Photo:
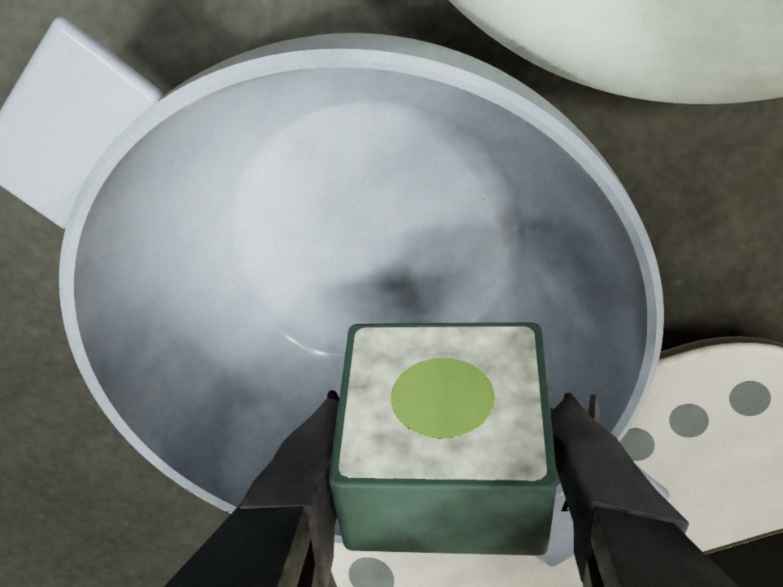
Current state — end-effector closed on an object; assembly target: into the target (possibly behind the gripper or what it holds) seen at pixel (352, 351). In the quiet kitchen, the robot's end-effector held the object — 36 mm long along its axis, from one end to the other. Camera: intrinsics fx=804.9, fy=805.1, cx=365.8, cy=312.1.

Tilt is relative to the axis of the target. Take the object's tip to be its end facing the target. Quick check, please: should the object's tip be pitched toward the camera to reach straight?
No
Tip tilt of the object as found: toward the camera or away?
As found, the tip is tilted 11° toward the camera.
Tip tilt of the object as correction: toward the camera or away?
As correction, the tip should be tilted 11° away from the camera.
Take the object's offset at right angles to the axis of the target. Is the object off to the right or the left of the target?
It's off to the right.
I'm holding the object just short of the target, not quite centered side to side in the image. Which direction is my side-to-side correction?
Leftward.
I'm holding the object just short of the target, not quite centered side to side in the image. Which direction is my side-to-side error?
Rightward.
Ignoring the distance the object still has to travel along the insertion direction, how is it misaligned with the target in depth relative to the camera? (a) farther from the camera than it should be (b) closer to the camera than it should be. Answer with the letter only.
b
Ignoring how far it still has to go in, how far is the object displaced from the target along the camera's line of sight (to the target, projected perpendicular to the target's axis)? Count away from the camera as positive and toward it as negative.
-2.5 mm
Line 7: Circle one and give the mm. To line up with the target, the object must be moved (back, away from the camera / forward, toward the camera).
Back, away from the camera, 2.5 mm
